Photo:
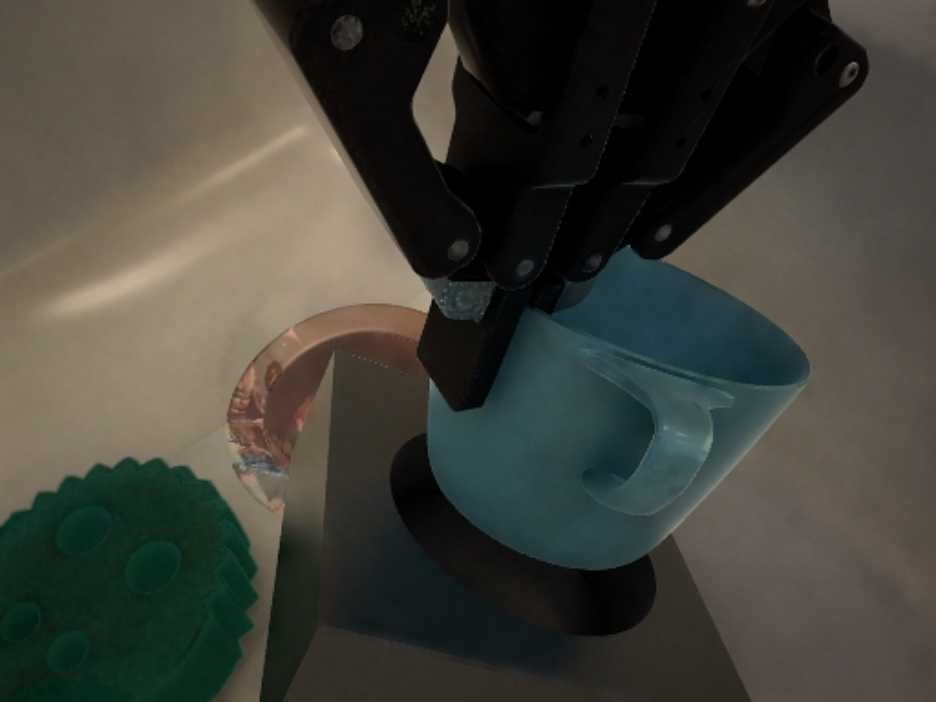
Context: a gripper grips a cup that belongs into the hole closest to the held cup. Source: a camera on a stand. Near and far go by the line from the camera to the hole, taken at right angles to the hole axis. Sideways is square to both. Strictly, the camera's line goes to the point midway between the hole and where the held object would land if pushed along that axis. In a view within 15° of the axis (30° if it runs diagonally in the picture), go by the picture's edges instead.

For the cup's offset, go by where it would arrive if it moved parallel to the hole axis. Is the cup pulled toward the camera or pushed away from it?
pushed

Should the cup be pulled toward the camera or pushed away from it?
pulled

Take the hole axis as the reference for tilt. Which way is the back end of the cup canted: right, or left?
It's canted left.

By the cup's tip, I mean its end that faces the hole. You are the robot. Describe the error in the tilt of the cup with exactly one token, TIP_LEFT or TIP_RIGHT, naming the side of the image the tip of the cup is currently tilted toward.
TIP_RIGHT

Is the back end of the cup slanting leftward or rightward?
It slants leftward.
